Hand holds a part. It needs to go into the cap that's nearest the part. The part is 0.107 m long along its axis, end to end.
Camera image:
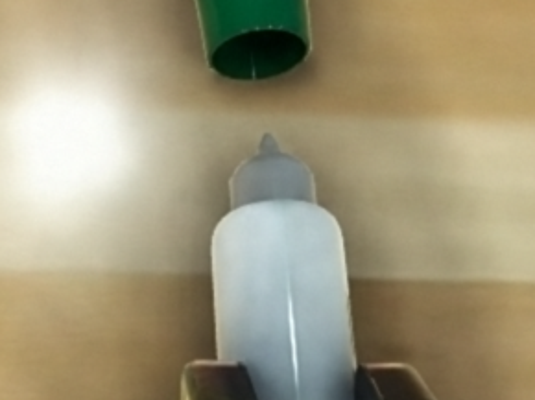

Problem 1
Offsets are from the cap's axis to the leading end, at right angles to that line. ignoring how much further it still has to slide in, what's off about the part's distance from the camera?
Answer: it's too far
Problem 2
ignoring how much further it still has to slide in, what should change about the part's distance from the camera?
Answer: make it closer
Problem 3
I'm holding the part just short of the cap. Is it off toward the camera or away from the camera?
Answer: It's off away from the camera.
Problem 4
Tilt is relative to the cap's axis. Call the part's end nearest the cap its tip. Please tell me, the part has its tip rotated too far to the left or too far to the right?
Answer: Too far to the right.
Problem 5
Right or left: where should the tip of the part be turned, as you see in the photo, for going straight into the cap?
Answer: left
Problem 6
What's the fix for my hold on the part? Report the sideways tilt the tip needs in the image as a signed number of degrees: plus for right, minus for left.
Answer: -2°
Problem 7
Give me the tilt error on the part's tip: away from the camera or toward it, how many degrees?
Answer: Away from the camera, 6°
